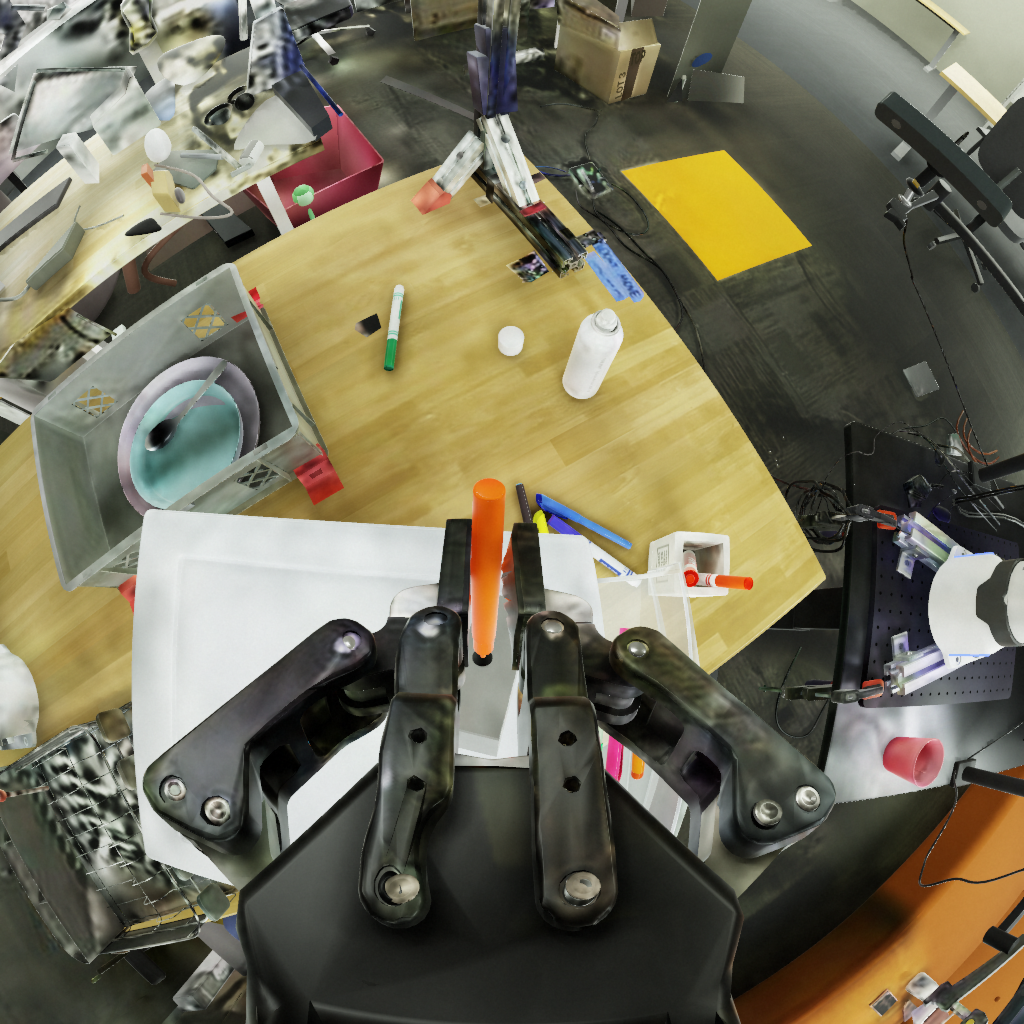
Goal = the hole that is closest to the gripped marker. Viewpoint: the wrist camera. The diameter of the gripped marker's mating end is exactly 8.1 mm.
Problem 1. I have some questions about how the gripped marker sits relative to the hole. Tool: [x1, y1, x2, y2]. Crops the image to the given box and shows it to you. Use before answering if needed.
[420, 590, 560, 730]
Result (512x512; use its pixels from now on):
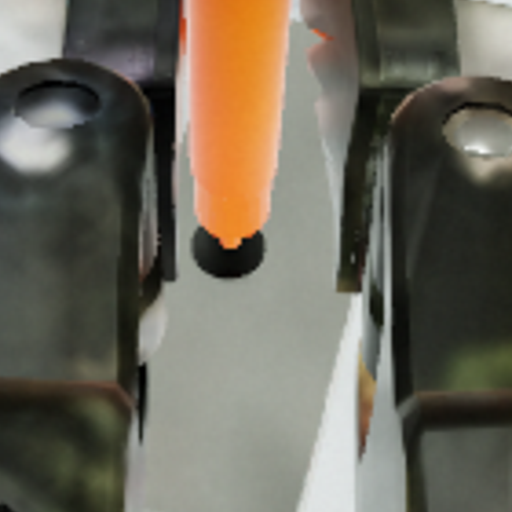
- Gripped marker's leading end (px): (230, 242)
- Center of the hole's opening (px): (228, 246)
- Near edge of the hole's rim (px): (226, 279)
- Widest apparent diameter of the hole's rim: 75 px
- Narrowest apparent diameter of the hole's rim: 64 px
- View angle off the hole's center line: 29°
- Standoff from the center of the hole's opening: 17.8 mm
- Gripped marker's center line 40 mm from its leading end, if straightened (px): (240, 38)
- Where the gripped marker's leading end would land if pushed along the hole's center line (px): (227, 313)
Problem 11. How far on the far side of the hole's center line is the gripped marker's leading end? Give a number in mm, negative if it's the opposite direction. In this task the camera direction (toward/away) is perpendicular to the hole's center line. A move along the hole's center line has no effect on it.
-9.4
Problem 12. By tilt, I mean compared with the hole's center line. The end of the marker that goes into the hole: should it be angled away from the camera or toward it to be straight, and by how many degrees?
Toward the camera, 4°
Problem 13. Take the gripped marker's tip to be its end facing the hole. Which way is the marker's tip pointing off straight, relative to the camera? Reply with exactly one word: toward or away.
away
